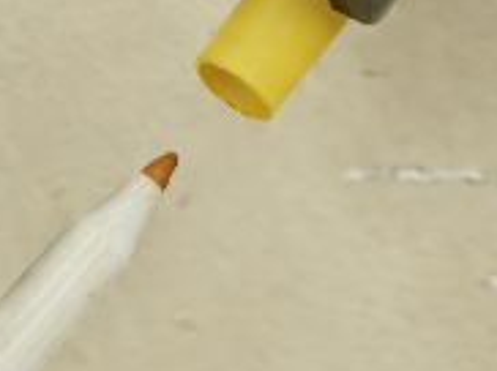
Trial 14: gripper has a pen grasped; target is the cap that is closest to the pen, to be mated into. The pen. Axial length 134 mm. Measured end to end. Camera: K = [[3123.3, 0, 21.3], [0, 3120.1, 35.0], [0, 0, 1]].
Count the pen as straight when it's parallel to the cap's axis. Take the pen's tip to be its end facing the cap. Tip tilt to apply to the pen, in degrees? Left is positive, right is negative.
+3°

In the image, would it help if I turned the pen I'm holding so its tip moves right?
No

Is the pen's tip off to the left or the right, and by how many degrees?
The right, 3°

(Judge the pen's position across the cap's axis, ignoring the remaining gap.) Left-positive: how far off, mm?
0.7 mm

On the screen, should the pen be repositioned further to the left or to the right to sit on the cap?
It should be repositioned further to the right.

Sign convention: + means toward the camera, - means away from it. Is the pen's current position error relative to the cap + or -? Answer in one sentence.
The error is +.

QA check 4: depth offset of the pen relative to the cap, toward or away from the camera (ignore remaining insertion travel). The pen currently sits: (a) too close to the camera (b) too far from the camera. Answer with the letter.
a
